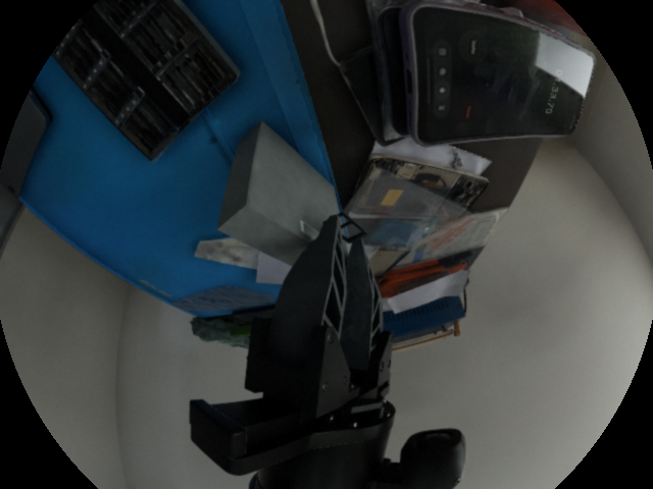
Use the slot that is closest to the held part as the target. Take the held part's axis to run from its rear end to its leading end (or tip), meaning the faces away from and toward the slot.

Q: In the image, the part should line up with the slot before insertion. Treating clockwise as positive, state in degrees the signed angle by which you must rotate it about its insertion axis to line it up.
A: +4.4°
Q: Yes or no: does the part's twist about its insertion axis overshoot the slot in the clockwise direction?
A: No
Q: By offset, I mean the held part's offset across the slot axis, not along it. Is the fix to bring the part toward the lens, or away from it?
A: Toward the lens, 7 mm.
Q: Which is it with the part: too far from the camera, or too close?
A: Too far from the camera, 7 mm.
